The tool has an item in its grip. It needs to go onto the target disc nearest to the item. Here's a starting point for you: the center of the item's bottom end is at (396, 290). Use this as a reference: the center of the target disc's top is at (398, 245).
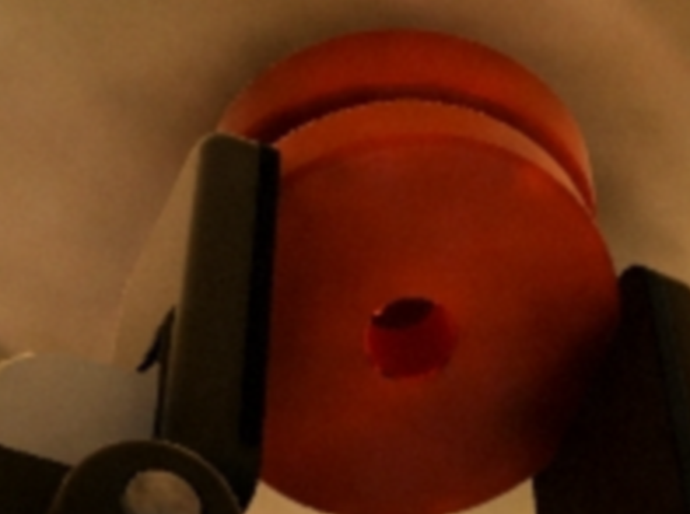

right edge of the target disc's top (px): (599, 243)
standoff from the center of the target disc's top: 0.006 m
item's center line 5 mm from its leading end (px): (404, 316)
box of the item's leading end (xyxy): [187, 97, 597, 470]
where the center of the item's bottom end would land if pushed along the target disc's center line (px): (396, 243)

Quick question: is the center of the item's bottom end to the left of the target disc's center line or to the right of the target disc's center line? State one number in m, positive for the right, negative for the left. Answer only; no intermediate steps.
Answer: 0.000

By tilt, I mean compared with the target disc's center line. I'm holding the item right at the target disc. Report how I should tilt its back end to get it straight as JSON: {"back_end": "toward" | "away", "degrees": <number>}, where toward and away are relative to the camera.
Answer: {"back_end": "away", "degrees": 15}

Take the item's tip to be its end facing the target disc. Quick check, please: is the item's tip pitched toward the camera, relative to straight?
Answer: No
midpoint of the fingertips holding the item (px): (413, 271)
